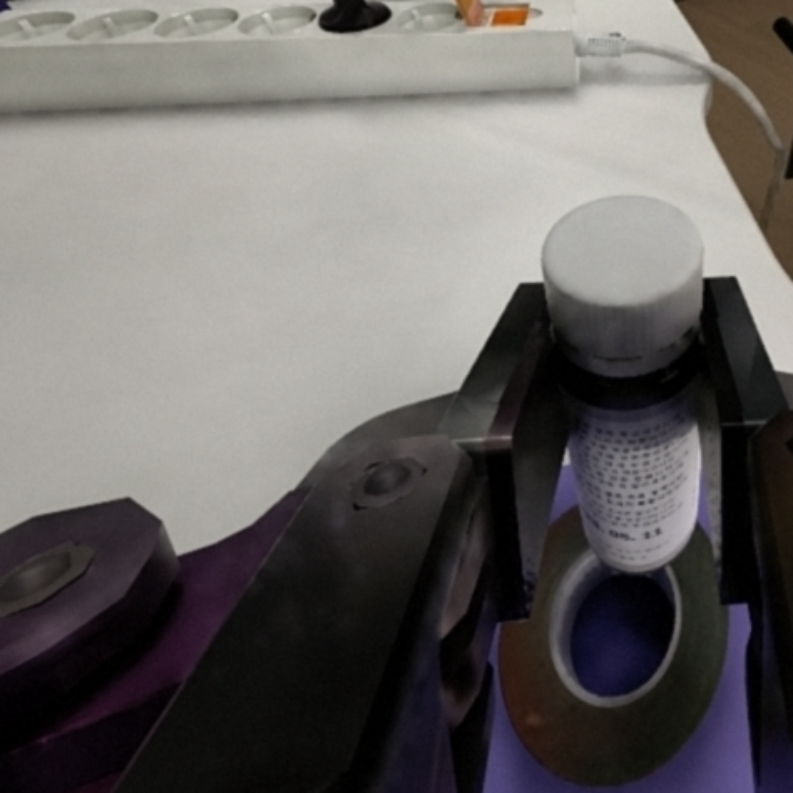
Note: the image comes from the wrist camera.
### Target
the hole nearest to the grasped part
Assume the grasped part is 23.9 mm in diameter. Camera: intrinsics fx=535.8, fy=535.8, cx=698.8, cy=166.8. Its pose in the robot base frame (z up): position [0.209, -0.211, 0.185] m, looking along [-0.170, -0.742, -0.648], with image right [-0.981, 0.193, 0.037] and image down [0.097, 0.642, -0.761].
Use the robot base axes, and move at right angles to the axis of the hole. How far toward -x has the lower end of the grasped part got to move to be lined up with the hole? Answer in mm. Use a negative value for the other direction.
-8
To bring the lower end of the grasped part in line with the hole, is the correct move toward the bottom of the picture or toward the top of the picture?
down
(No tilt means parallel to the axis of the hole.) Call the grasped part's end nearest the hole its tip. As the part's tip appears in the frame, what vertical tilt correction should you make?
Tip tilted up
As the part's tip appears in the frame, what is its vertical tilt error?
Tip tilted down
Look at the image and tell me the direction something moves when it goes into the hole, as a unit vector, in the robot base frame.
[0.00, 0.00, -1.00]
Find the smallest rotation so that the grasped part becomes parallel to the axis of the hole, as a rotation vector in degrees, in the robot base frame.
[-5, 1, 0]
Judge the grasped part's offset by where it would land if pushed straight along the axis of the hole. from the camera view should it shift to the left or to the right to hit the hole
to the left
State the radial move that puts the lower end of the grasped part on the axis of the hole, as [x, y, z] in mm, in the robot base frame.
[7.9, 11.2, 0.0]
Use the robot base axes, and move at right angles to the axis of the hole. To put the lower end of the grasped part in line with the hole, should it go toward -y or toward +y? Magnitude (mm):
+y, 11 mm
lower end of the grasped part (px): (641, 512)
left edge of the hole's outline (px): (556, 613)
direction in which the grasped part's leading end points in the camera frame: [-0.03, 0.82, 0.57]
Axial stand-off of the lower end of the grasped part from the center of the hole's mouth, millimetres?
Unclear when looking along the axis: roughly 17 to 34 mm. A look from the side would help.
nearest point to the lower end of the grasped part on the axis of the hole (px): (607, 584)
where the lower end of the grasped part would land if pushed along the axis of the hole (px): (644, 549)
